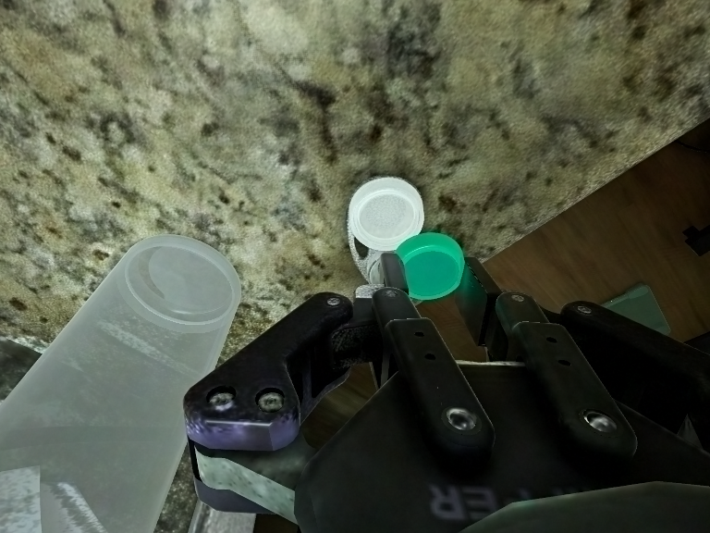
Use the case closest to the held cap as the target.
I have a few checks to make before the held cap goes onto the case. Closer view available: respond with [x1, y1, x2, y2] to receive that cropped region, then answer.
[350, 150, 540, 340]
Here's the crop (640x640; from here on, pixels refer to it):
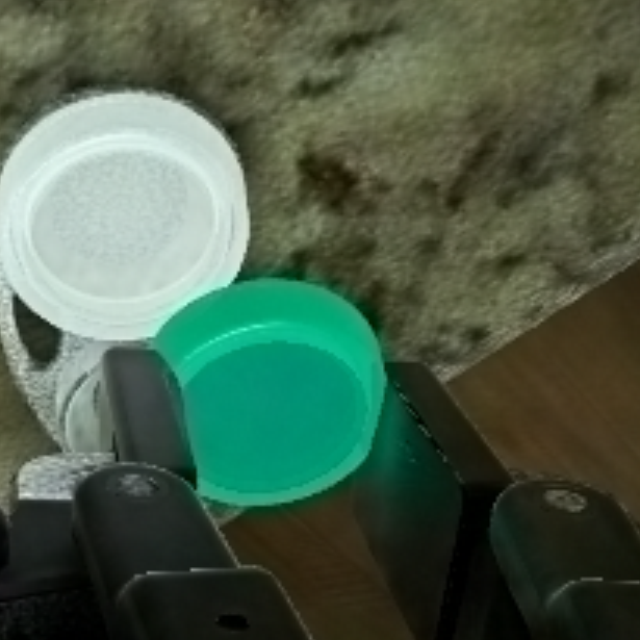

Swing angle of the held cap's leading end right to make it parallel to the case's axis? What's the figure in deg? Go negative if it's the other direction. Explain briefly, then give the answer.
Leading end at (258, 378)
10 mm back along its center line: (269, 427)
If it were straight, that would be at (269, 428)
The difference has a component of 0.3 px right
At about 8.23 px/mm, that's 0.3 / 8.23 = 0.0 mm
Its back end leans asin(0.0 / 10) = 0° that way
=> 0

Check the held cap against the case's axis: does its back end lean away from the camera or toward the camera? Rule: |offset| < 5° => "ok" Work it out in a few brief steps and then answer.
Leading end at (258, 378)
10 mm back along its center line: (269, 427)
If it were straight, that would be at (269, 428)
The difference has a component of 0.2 px toward the camera
At about 6.13 px/mm, that's 0.2 / 6.13 = 0.0 mm
Its back end leans asin(0.0 / 10) = 0° that way
=> ok

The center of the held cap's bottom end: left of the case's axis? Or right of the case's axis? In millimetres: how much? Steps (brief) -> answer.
Leading end at (258, 378), case at (157, 425)
Gap along the axis ≈ 4.6 mm
Pushed straight on, it lands at (253, 357)
Its miss has a component of 106.2 px right
Scale that way ≈ 7.48 px/mm
Offset = 106.2 / 7.48 = 14.2 mm
=> right, 14.2 mm

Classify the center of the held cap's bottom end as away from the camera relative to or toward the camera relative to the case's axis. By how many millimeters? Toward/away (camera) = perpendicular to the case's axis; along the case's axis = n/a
toward, 8.8 mm
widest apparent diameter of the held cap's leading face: 245 px
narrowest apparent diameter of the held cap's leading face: 188 px
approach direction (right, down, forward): [0.01, -0.62, 0.78]
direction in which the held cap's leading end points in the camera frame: [0.00, -0.62, 0.79]
